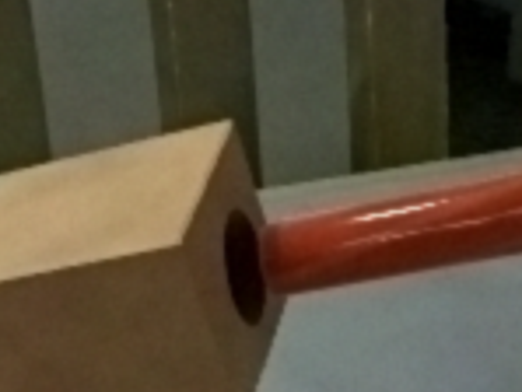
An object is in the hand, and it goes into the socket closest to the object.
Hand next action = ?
Shift the object 3.7 mm toward the camera. Then push it straight in.
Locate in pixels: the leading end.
[269, 261]
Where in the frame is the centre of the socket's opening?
[245, 268]
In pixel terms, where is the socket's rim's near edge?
[226, 271]
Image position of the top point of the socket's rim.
[235, 208]
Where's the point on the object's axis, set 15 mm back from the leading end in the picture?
[400, 236]
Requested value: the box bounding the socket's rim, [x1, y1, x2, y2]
[223, 208, 265, 327]
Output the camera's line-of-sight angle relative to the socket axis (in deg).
71.7°
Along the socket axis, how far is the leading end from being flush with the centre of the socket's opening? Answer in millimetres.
1.8 mm
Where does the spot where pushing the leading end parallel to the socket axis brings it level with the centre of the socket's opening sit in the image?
[255, 263]
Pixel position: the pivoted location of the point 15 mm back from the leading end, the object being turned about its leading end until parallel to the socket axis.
[399, 235]
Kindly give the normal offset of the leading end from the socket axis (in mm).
3.7 mm
